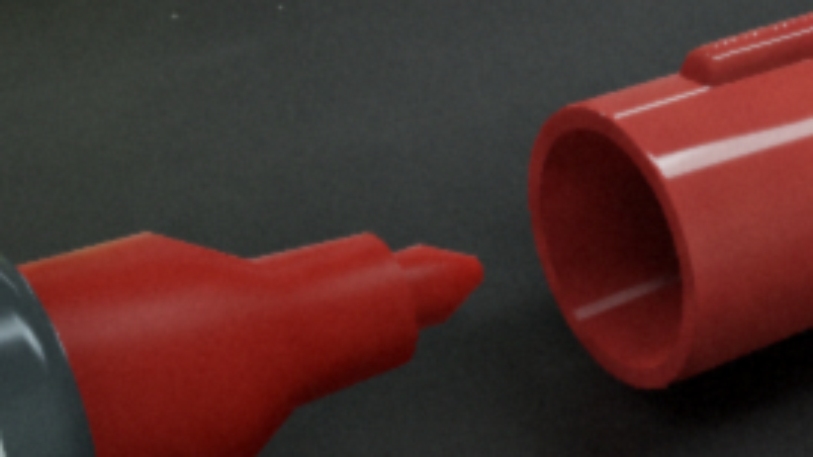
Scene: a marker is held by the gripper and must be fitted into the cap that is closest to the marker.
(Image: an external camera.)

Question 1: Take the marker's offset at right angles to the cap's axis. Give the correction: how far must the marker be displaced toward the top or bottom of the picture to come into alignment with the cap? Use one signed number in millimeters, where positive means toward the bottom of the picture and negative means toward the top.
+1.4 mm
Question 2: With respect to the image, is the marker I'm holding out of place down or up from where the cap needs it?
up
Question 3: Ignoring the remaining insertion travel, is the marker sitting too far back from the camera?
No.
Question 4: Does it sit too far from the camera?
No.
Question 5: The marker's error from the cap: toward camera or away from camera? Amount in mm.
Toward camera, 2.7 mm.
